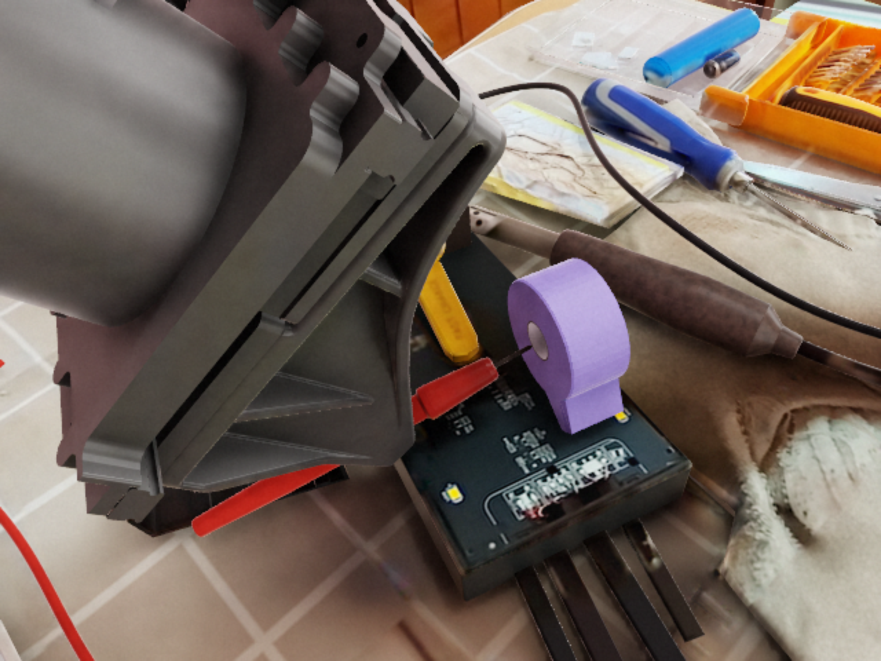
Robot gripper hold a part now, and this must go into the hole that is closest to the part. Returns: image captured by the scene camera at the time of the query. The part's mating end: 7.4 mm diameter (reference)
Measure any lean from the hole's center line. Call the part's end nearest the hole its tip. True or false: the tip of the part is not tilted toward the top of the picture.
False
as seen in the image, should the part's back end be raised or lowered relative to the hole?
it should be raised.
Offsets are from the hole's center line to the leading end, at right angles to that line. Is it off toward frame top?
No
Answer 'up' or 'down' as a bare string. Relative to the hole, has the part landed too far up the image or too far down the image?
down
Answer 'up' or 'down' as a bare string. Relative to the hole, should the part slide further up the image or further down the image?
up
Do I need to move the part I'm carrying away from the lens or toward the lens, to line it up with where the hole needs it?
I need to move it toward the lens.
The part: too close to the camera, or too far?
Too far
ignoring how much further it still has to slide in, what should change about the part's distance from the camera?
make it closer
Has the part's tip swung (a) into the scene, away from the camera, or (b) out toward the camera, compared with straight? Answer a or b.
b
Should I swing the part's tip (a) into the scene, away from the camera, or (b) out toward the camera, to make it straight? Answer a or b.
a
